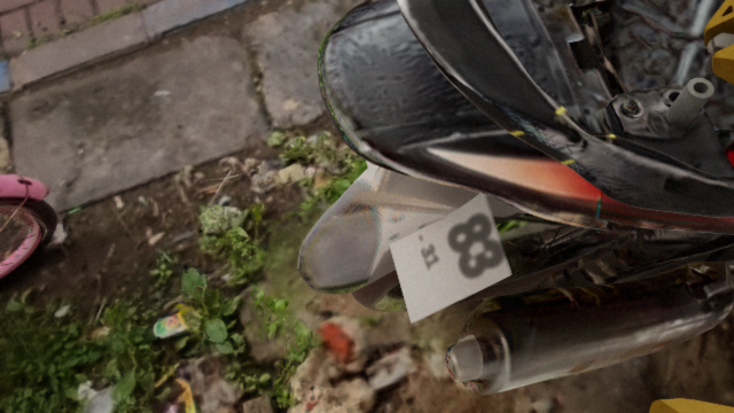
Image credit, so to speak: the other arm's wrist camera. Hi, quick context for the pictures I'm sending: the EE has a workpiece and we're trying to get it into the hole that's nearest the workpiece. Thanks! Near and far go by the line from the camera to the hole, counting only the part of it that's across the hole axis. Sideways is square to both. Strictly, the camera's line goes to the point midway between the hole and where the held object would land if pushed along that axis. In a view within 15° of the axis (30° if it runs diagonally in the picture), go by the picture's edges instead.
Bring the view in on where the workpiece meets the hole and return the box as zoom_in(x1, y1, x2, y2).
zoom_in(614, 10, 734, 130)
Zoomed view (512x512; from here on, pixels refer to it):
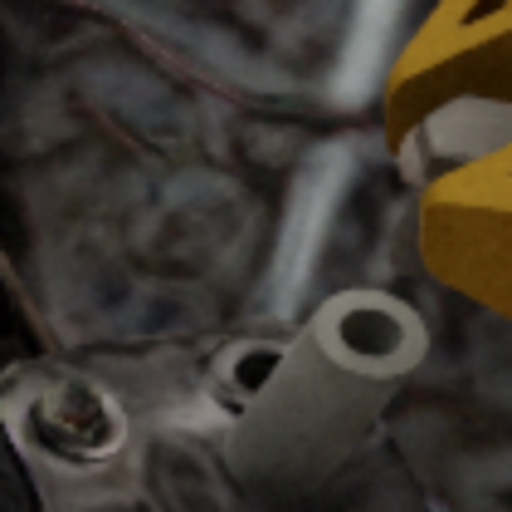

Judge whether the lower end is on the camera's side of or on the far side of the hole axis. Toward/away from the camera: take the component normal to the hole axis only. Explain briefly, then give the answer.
Lower end at (416, 259), hole at (370, 332)
Gap along the axis ≈ 20.4 mm
Pushed straight in, it lands at (346, 351)
Its miss has a component of 29.0 px towards the camera
Scale that way ≈ 5.83 px/mm
Offset = 29.0 / 5.83 = 5.0 mm
So: Camera's side

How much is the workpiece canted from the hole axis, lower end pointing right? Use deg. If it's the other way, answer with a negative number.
+8

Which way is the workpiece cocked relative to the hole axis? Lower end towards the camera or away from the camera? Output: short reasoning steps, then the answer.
Lower end at (416, 259)
20 mm back along its center line: (459, 164)
If it were straight, that would be at (493, 158)
The difference has a component of 18.8 px towards the camera
At about 6.36 px/mm, that's 18.8 / 6.36 = 3.0 mm
Its top leans asin(3.0 / 20) = 9° that way, so its lower end points away from the camera
So: Away

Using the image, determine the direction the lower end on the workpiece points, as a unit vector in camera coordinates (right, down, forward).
[0.28, 0.38, 0.88]

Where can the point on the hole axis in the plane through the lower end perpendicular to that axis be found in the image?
(442, 239)
